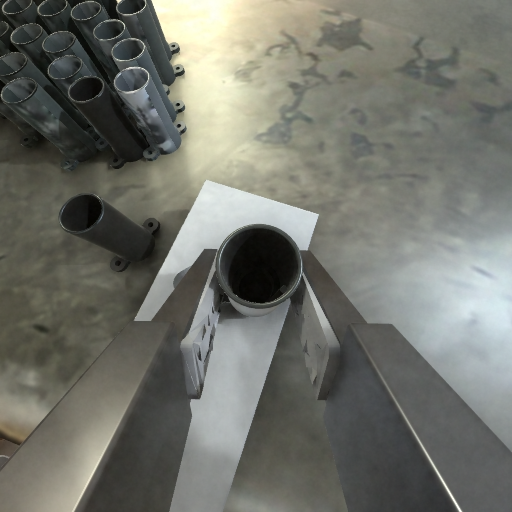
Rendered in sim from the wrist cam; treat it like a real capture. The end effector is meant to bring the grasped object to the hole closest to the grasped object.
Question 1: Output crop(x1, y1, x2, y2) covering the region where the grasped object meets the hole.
crop(80, 190, 370, 480)
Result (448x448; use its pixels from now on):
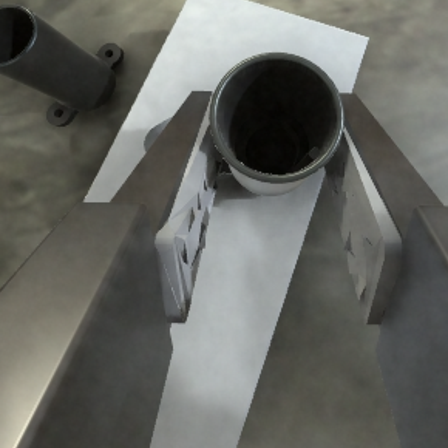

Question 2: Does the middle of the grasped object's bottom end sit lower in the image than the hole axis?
Yes

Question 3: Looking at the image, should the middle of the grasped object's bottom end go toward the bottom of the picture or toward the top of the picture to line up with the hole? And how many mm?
5.9 mm up

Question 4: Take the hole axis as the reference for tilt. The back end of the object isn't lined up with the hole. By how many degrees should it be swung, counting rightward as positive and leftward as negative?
-4°

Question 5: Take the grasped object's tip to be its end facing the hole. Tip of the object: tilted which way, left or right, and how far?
4° to the left

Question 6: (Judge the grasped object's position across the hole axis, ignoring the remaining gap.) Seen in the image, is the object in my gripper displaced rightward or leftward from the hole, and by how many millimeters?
Rightward, 16.8 mm

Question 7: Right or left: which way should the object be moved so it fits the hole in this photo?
left

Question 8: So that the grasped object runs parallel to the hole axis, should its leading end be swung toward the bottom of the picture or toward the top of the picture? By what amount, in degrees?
0 deg

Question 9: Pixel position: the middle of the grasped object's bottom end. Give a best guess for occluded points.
(270, 153)

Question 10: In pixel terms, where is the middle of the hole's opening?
(216, 136)

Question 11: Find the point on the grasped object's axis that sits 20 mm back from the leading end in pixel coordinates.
(272, 141)

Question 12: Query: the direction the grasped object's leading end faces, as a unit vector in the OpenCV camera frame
[-0.03, 0.29, 0.96]

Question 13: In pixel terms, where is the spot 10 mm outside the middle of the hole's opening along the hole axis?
(209, 129)

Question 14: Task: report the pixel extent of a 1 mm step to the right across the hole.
3.2

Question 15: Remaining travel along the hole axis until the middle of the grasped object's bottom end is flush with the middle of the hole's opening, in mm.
3.8 mm

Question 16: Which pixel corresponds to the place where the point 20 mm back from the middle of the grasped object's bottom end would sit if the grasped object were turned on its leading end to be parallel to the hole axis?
(266, 142)

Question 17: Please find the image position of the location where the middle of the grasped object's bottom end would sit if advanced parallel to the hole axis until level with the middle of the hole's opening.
(271, 155)

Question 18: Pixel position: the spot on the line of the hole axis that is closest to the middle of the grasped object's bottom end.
(213, 134)
